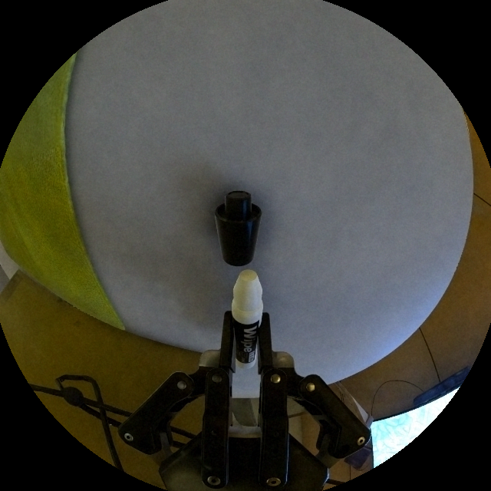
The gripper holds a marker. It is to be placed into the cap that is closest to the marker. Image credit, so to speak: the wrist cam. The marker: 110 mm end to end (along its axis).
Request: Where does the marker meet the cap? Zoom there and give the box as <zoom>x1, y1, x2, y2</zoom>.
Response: <zoom>200, 210, 320, 330</zoom>
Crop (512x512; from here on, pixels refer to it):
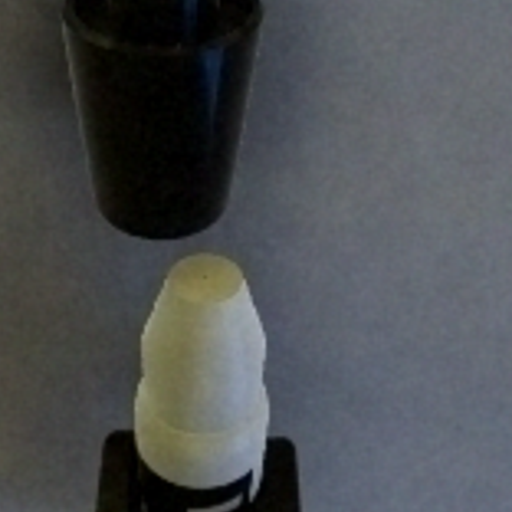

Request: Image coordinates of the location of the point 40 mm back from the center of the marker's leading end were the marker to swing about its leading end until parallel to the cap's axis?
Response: (194, 459)

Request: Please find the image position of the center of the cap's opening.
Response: (161, 191)

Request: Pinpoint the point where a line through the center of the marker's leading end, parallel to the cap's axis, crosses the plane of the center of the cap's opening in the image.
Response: (207, 244)

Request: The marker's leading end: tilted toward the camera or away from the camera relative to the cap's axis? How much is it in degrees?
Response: Away, 5°

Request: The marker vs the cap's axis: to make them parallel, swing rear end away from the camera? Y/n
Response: Yes

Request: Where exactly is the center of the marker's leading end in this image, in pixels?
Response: (205, 277)

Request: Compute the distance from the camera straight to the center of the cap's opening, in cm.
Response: 8.4 cm

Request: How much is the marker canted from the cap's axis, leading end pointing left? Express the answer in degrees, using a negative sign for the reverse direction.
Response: 1

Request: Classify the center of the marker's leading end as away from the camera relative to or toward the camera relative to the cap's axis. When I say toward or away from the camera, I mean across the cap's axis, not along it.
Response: Toward

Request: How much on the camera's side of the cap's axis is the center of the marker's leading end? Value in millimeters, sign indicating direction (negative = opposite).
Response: 8.1
